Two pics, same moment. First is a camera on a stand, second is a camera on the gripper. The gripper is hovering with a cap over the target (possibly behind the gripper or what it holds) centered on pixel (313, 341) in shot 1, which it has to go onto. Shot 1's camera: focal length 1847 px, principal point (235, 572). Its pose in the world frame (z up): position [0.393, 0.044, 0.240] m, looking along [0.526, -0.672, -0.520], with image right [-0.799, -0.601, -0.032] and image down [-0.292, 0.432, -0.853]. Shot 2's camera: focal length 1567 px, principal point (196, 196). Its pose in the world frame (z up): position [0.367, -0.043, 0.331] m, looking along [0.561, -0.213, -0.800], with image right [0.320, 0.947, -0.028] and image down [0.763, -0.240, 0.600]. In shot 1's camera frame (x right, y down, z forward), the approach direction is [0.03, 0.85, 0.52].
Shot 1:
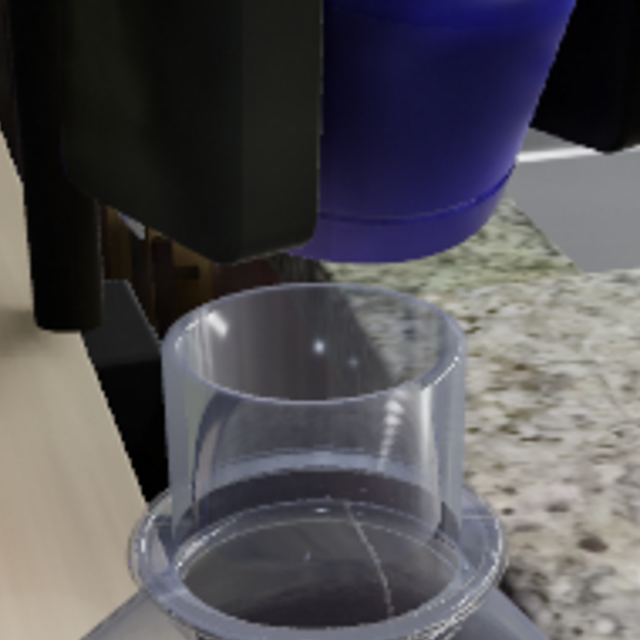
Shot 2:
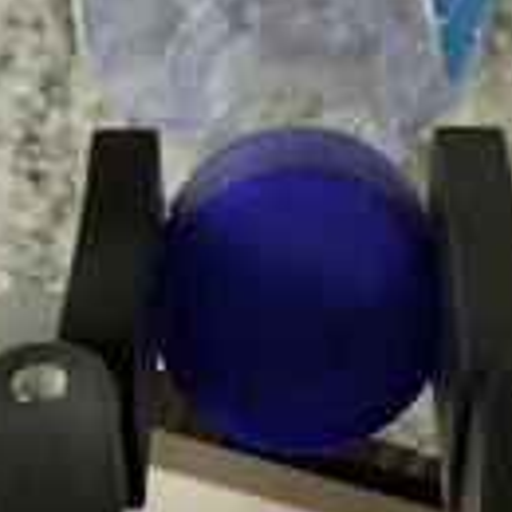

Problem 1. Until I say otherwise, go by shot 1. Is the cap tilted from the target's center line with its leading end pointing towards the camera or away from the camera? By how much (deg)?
away, 18 deg

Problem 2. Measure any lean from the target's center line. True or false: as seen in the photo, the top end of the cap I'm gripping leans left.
False
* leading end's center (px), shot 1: (313, 134)
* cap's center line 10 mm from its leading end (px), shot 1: (346, 24)
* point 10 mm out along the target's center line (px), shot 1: (312, 226)
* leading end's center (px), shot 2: (297, 259)
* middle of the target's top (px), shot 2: (297, 167)
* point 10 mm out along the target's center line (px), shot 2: (299, 218)
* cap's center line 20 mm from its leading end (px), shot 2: (300, 316)
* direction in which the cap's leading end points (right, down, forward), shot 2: [0.05, -0.24, 0.97]
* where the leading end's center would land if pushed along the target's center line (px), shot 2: (294, 168)
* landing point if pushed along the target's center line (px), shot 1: (315, 339)

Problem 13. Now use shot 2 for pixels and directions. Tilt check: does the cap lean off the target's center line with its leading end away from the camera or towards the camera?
away

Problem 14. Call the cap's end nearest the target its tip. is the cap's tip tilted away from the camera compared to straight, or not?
yes
